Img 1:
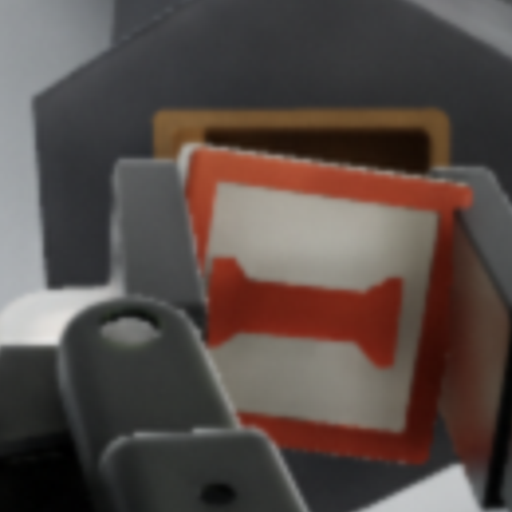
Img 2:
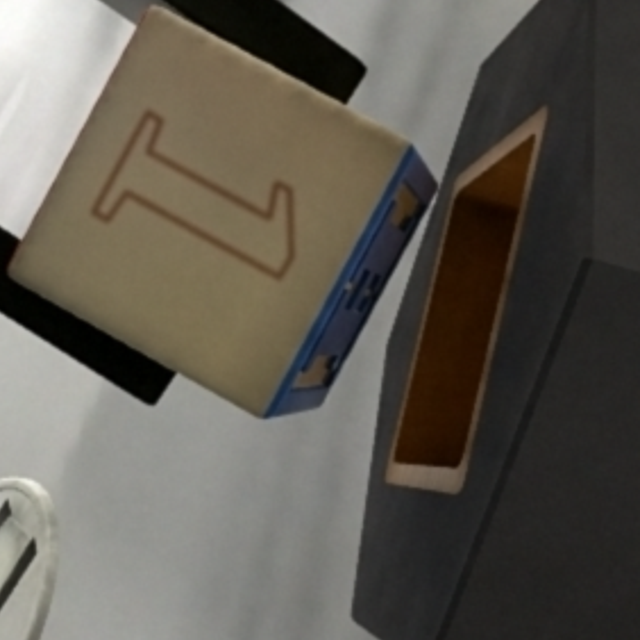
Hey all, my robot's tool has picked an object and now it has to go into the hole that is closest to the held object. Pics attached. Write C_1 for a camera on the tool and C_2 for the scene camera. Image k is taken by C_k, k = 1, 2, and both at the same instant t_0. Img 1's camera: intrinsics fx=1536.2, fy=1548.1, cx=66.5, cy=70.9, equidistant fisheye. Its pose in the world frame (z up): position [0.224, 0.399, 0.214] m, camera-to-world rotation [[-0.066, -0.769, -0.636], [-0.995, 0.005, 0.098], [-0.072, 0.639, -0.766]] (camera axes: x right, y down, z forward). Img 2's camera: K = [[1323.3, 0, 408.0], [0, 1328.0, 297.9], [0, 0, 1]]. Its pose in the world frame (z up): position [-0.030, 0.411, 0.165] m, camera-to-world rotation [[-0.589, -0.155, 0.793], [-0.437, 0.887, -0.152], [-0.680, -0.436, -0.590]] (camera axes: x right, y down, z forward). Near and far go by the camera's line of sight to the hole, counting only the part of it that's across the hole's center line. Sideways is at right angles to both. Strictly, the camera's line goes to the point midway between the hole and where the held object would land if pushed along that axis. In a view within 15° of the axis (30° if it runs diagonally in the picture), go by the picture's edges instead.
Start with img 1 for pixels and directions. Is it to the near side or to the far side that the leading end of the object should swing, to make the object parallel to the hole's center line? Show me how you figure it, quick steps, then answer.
Leading end at [283, 281]
30 mm back along its center line: [312, 304]
If it were straight, that would be at [234, 372]
The difference has a component of 89.9 px to the near side
At about 8.85 px/mm, that's 89.9 / 8.85 = 10.2 mm
Its rear end leans asin(10.2 / 30) = 20° that way, so its leading end points to the far side
Final answer: Near side

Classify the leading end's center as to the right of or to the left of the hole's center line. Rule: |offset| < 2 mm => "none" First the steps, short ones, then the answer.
Leading end at [283, 281], hole at [301, 254]
Gap along the axis ≈ 10.5 mm
Pushed straight in, it lands at [297, 254]
Its miss has a component of 3.3 px left
Scale that way ≈ 7.7 px/mm
Offset = 3.3 / 7.7 = 0.4 mm
Final answer: none

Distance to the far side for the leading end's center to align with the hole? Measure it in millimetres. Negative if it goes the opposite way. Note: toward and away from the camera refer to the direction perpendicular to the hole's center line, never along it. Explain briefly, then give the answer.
Img 1: leading end at [283, 281], hole at [301, 254]
Img 2: leading end at [363, 291], hole at [457, 312]
Let g be the gap along the axis, d the offset away from img 1's camera, and s the offset to the right in img 1
s ≈ -0.4 mm
In img 1 it looks 3.9 mm out along the axis: 0.34 g + 0.94 d = 3.9
In img 2 it looks 10.3 mm out along the axis: 0.98 g - 0.2 d - 0.07 s = 10.3
Solving: g = 10.5 mm, d = 0.3 mm
Final answer: -0.3

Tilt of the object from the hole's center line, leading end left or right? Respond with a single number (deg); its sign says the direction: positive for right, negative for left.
-7

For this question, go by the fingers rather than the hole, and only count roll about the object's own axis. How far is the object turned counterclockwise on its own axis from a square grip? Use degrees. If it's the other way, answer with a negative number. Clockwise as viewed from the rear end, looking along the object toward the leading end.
-7

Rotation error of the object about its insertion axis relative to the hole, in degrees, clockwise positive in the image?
+10

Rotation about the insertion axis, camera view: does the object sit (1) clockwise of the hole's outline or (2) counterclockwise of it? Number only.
1
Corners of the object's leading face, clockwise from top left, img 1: [178, 141], [422, 176], [385, 416], [142, 383]
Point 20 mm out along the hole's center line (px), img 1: [274, 306]
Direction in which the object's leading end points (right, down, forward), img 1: [0.04, 0.06, 1.00]
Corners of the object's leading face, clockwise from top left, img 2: [418, 139], [442, 184], [318, 414], [265, 424]
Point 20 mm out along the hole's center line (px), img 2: [278, 263]
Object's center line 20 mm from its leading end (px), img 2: [202, 204]
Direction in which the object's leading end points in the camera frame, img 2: [0.87, 0.47, -0.12]
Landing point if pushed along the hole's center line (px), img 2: [456, 316]
